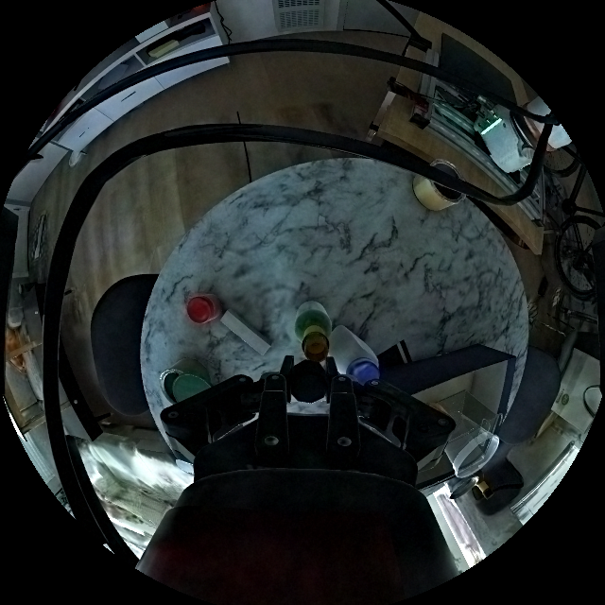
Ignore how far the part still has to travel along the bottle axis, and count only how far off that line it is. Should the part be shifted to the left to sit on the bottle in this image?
No
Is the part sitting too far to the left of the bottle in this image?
Yes
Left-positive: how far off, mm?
8.1 mm
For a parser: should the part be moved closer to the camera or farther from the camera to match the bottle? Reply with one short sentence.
It should be moved closer to the camera.
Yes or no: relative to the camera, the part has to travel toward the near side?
Yes
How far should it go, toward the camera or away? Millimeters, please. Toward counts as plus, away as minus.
+5.0 mm
